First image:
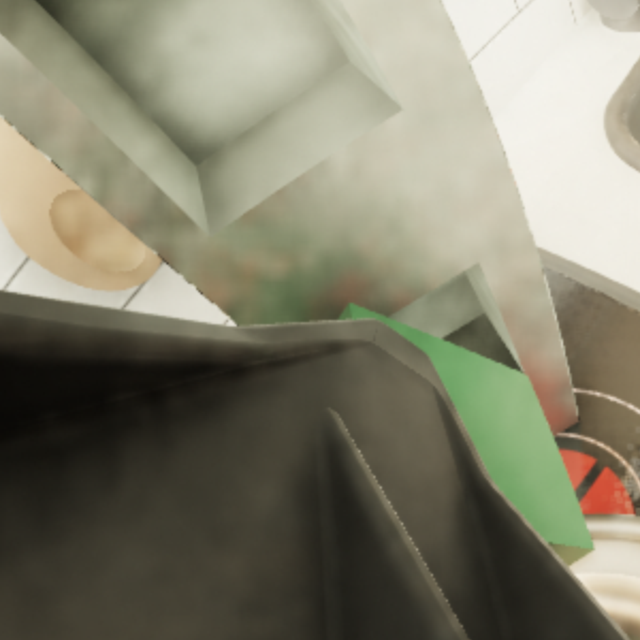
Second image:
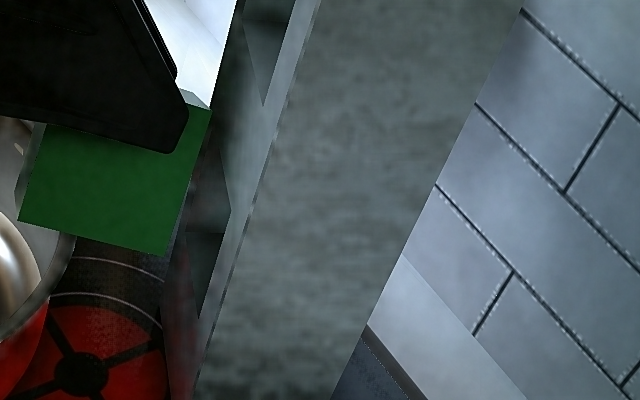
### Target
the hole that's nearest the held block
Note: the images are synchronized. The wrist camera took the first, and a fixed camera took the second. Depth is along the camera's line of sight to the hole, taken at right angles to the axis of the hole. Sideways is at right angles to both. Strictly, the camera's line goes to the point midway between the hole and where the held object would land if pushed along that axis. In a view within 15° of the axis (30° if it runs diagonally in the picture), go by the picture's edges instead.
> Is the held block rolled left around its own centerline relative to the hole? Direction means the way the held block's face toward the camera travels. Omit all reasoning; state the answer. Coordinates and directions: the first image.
Yes
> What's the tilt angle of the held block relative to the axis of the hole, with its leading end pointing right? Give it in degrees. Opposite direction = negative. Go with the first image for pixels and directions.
9
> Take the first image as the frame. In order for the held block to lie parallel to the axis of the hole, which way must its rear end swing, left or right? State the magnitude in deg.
Right, 9 degrees
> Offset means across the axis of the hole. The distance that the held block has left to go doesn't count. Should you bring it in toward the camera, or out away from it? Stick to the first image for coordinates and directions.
Out away from it
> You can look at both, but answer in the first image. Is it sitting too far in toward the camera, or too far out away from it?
Too far in toward the camera
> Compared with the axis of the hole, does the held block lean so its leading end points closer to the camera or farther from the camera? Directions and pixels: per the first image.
Farther
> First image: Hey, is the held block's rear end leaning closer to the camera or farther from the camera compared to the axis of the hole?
Closer
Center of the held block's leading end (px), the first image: (405, 391)
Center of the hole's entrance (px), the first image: (441, 366)
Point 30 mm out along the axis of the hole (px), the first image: (504, 490)
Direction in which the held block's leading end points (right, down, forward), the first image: [-0.03, -0.69, 0.73]
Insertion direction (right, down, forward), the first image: [-0.24, -0.73, 0.64]
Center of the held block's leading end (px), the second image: (179, 172)
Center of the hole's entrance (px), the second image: (205, 222)
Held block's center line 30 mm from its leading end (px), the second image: (64, 140)
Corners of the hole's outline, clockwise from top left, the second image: (213, 121), (231, 211), (198, 320), (184, 232)
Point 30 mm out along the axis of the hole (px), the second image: (90, 219)
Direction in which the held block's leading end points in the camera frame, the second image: [0.90, 0.26, 0.36]
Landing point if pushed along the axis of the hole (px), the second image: (210, 173)
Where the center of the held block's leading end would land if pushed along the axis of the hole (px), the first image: (390, 359)
